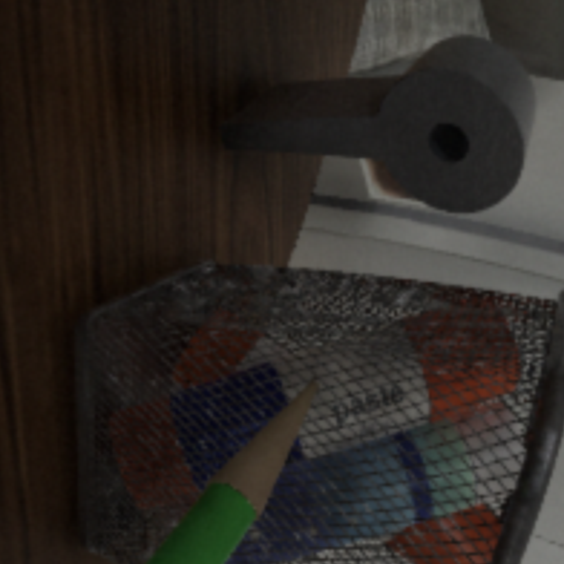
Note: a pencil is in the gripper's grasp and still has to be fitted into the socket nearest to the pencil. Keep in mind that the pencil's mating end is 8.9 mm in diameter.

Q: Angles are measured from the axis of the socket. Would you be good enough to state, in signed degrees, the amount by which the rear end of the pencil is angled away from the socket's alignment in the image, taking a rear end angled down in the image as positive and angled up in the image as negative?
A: +12°
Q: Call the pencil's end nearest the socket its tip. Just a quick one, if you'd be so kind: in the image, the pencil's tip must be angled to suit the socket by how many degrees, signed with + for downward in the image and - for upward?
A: +12°
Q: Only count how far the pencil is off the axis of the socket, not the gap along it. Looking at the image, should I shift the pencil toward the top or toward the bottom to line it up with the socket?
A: Shift it toward the top of the image.
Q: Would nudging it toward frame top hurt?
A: No
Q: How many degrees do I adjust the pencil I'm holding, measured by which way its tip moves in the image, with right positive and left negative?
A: -3°
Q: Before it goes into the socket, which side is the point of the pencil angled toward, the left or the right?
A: It's angled toward the right.
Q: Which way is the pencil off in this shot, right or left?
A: It's off to the right.
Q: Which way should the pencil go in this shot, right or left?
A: It should go left.
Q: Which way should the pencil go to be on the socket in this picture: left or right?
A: left
